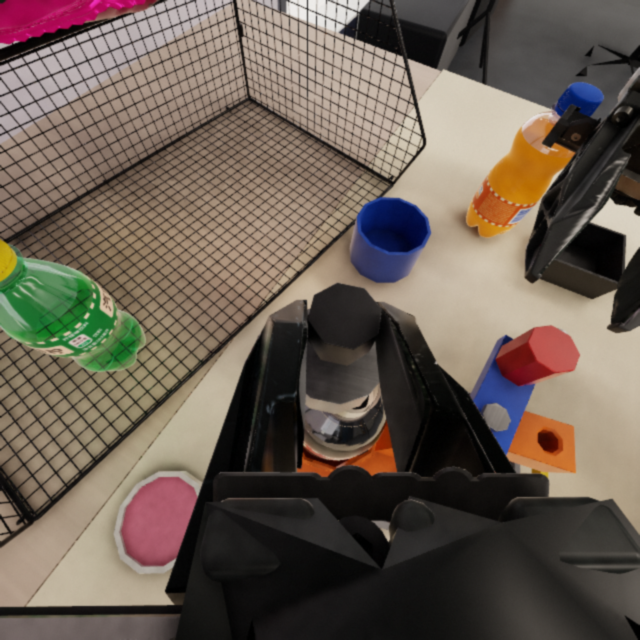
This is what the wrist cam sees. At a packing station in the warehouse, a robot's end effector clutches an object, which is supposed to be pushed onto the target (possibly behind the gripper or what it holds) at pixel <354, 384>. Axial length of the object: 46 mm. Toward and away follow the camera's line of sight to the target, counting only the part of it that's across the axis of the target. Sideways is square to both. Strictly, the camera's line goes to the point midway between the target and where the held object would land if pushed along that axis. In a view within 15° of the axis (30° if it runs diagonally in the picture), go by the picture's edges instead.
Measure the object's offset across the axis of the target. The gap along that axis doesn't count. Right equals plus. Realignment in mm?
12 mm
